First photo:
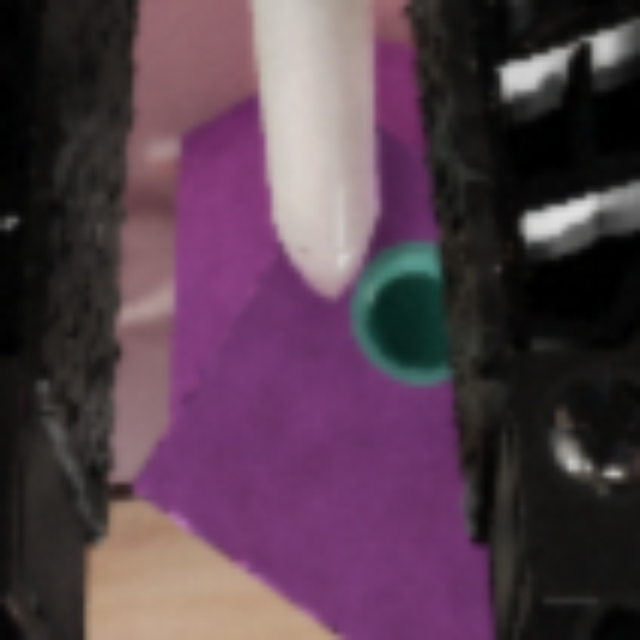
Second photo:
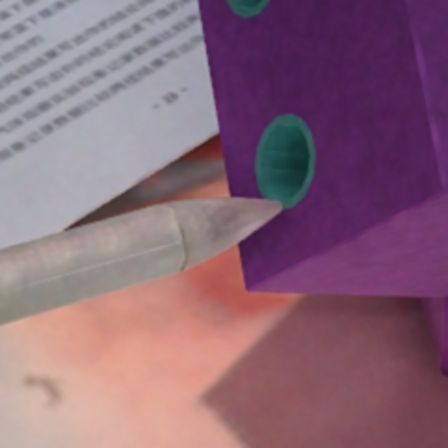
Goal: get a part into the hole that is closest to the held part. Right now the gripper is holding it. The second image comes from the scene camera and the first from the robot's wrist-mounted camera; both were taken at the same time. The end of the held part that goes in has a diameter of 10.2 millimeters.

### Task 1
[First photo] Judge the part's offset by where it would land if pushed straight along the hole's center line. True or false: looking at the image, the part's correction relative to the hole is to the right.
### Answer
True
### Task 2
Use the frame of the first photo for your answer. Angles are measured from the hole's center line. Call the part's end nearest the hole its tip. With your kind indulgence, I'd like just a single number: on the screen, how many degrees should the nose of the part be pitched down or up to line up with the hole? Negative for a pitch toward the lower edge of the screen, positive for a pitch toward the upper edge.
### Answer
+22.3°
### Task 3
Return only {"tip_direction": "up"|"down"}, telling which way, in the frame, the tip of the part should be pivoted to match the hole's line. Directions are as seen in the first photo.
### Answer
{"tip_direction": "up"}
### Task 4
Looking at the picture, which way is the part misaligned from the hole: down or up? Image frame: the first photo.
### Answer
Up
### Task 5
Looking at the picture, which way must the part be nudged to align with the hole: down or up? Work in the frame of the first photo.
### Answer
Down
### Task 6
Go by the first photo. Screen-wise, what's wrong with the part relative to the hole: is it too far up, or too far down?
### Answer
It's too far up on the screen.
